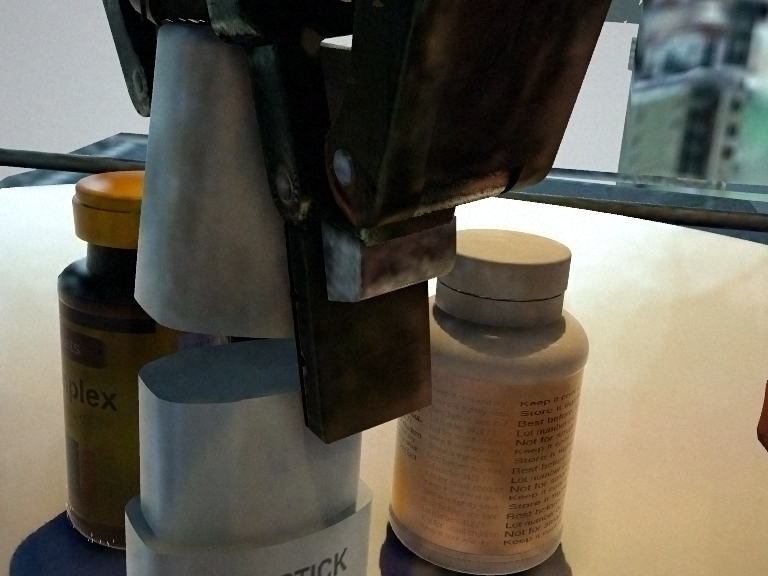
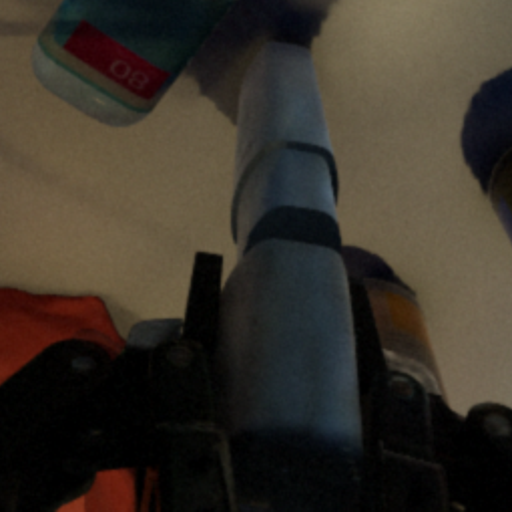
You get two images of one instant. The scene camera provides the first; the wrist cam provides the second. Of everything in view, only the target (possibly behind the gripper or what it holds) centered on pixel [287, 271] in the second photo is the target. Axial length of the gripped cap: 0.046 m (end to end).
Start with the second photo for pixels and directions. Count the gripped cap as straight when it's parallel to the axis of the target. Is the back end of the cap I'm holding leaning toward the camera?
No.

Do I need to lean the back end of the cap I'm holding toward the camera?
Yes.

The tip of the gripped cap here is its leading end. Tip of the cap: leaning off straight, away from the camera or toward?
Toward

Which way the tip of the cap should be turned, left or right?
It should be turned to the left.

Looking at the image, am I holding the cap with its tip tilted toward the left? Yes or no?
No

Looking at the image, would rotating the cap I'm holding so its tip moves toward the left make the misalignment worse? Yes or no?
No

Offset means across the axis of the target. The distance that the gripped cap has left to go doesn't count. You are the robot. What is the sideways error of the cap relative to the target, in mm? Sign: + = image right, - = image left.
-2.1 mm

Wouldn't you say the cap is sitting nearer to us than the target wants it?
No

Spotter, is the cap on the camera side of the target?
No
